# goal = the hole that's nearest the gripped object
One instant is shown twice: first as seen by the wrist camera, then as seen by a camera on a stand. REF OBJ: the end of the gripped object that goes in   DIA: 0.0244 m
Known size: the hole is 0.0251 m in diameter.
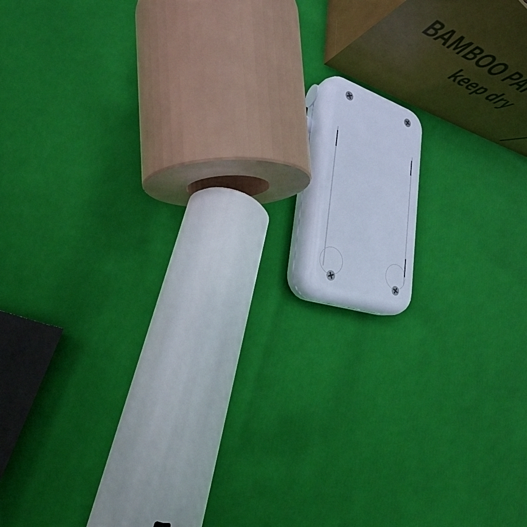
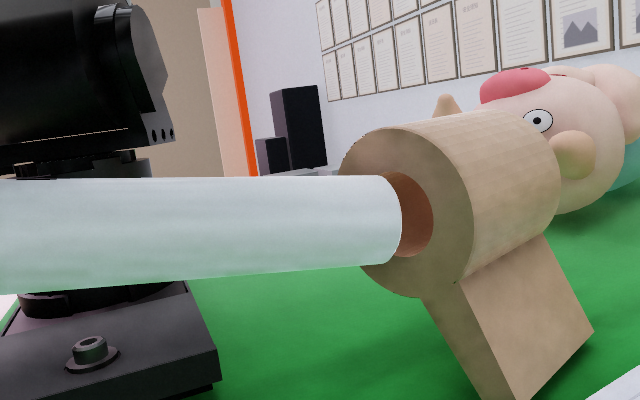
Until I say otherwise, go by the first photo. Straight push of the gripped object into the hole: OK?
Not yet. Swing the gripped object's tail end 16° to the right and 17° away from the viewer, pivoting on its leading end. Then guide it straight in.
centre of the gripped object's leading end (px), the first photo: (230, 208)
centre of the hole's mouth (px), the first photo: (228, 188)
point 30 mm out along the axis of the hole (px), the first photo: (234, 287)
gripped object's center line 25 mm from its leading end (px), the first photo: (209, 284)
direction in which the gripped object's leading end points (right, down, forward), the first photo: [0.20, -0.90, 0.40]
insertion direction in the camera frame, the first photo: [-0.07, -0.99, 0.10]
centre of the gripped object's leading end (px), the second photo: (382, 219)
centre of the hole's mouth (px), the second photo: (396, 214)
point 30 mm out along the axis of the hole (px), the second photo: (320, 242)
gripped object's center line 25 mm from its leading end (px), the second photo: (296, 223)
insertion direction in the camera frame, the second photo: [0.72, -0.21, 0.66]
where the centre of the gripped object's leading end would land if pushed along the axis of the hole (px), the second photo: (396, 214)
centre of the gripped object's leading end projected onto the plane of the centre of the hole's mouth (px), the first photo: (228, 188)
